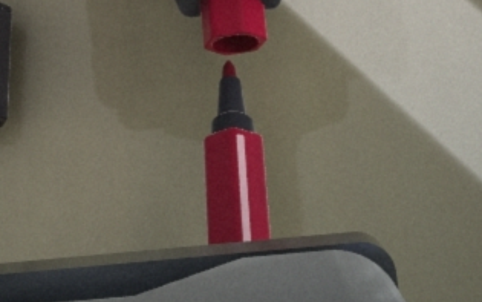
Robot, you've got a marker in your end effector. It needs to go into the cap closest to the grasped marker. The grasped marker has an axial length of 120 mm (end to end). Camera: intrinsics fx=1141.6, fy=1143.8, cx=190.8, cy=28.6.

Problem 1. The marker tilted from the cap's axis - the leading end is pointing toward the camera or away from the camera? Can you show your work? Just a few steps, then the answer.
If it were straight, the marker would be seen about 69° from end-on
It's seen about 53° from end-on
Its back end leans 69 - 53 = 16° toward the camera, so its leading end points away from the camera
=> away
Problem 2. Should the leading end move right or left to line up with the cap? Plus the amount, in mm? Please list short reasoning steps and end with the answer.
Leading end at (228, 60), cap at (235, 44)
Gap along the axis ≈ 3.0 mm
Pushed straight in, it lands at (227, 44)
Its miss has a component of 8.5 px left
Scale that way ≈ 5.59 px/mm
Offset = 8.5 / 5.59 = 1.5 mm
=> 1.5 mm right
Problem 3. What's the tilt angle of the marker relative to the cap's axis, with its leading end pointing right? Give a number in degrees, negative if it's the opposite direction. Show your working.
Leading end at (228, 60)
30 mm back along its center line: (237, 209)
If it were straight, that would be at (242, 227)
The difference has a component of 3.6 px left
At about 6.07 px/mm, that's 3.6 / 6.07 = 0.6 mm
Its back end leans asin(0.6 / 30) = 1° that way, so its leading end points right
=> 1
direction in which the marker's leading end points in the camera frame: [-0.03, -0.79, 0.62]
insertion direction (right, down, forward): [-0.07, -0.92, 0.38]
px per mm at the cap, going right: 5.6
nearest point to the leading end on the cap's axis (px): (236, 59)
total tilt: 16°
